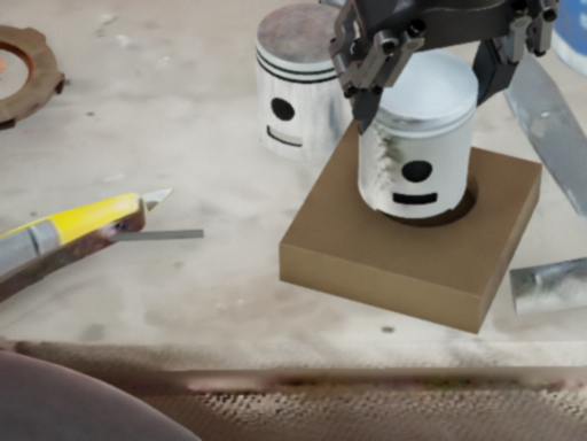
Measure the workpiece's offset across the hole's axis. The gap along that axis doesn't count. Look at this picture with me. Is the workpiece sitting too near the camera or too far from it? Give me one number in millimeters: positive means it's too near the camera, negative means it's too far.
+6.9 mm
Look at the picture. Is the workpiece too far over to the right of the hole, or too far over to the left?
left
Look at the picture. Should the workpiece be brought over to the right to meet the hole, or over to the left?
right
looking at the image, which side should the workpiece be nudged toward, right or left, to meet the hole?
right
